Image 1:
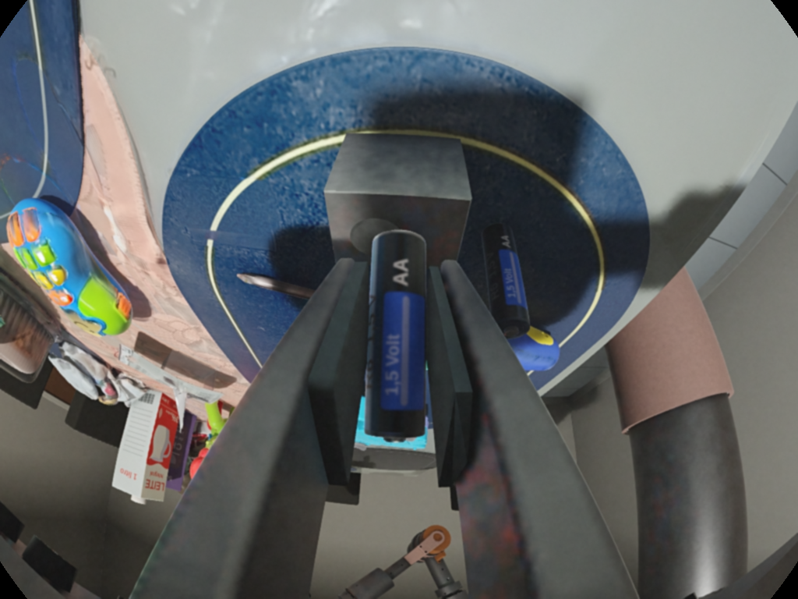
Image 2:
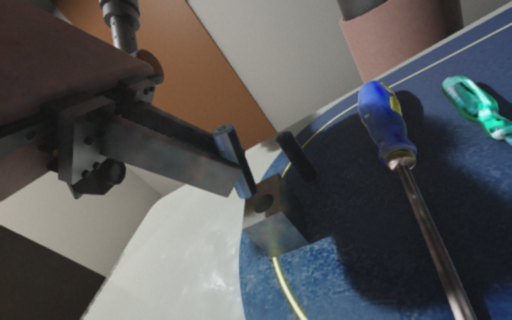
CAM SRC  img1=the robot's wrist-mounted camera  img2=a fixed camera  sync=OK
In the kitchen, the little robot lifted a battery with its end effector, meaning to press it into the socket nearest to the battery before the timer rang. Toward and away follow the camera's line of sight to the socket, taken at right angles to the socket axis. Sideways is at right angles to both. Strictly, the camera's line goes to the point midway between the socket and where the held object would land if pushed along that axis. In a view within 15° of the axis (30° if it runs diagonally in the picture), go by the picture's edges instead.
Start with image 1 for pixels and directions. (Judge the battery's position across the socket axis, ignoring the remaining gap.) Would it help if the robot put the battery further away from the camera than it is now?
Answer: Yes
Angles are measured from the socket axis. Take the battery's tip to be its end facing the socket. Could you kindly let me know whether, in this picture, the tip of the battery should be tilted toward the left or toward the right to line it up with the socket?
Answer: The tip should be tilted toward the right.
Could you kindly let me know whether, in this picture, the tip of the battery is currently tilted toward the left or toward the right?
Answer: The tip is tilted toward the left.
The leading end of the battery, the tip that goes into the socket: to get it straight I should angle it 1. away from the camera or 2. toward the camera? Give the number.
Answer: 1
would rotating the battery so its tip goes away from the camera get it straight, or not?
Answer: yes
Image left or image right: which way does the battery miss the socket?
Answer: Image right
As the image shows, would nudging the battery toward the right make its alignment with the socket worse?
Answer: Yes
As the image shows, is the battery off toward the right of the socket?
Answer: Yes
